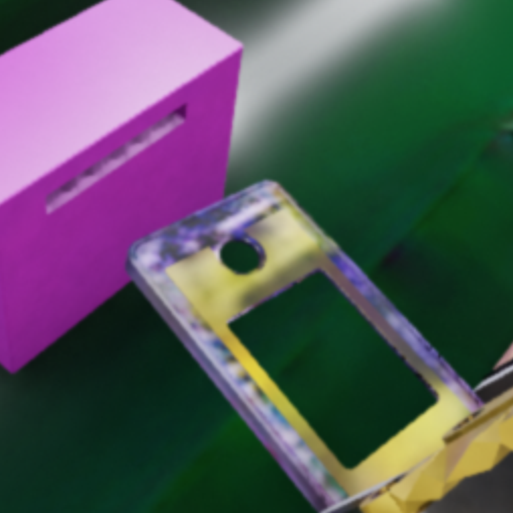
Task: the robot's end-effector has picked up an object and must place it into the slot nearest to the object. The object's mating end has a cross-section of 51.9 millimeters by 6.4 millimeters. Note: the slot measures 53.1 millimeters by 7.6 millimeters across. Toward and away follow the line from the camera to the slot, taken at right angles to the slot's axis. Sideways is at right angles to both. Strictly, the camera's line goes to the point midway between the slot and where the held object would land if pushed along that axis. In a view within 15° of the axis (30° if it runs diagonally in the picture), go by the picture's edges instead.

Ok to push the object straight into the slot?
Not yet. Tilt the object's back end 11° up in the image, pivoting on its leading end. Turn it 5° counterclockwise, as seen from its back end. Then guide it straight in.
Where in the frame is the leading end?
(199, 215)
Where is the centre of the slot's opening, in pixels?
(120, 155)
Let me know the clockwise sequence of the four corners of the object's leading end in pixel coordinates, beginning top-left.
(125, 244), (269, 176), (263, 191), (121, 259)
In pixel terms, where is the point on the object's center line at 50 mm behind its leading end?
(320, 354)
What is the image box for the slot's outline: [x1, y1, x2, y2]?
[45, 102, 187, 215]
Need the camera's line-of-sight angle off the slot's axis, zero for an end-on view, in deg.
60°
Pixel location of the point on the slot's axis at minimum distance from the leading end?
(200, 214)
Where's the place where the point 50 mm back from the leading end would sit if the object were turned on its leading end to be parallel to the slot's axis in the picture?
(347, 324)
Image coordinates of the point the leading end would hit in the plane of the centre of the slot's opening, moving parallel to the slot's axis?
(119, 157)
